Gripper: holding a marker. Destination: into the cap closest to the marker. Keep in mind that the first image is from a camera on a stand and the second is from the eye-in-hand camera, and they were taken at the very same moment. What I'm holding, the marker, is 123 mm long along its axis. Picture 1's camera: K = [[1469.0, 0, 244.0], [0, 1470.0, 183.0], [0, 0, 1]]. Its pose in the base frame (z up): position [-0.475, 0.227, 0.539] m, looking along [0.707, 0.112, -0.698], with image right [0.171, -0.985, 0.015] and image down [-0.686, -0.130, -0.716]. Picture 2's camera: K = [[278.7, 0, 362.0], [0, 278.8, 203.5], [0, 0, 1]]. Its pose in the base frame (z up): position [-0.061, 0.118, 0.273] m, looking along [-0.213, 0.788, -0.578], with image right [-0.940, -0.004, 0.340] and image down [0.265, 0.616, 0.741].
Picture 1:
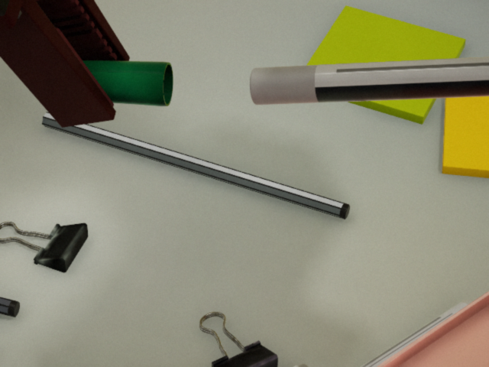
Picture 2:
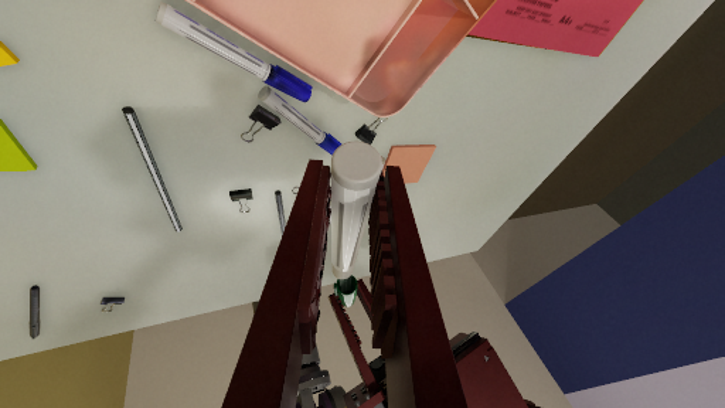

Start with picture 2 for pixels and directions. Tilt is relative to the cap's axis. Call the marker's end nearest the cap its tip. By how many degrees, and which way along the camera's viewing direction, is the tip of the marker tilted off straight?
7° away from the camera

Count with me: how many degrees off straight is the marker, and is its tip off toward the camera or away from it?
7 degrees, away from the camera.

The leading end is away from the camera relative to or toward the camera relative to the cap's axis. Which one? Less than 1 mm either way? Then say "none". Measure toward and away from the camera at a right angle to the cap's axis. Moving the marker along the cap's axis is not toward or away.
none

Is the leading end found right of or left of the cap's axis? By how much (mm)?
Left, 2 mm

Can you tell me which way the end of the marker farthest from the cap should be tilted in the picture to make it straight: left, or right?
Left

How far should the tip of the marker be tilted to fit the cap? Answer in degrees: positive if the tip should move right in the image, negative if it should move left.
+3°
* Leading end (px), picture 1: (254, 86)
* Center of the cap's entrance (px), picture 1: (168, 84)
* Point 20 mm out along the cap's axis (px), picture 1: (222, 86)
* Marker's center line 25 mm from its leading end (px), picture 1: (321, 83)
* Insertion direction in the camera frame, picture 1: [-0.98, -0.05, 0.17]
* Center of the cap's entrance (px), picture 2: (346, 284)
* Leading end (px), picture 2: (342, 269)
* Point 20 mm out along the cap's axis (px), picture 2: (346, 275)
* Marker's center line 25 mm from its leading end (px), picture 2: (343, 259)
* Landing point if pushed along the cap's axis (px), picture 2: (343, 283)
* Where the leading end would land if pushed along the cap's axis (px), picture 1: (169, 82)

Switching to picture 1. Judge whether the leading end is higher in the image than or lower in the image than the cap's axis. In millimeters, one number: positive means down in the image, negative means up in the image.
-1

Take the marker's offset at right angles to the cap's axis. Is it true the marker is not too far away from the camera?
No
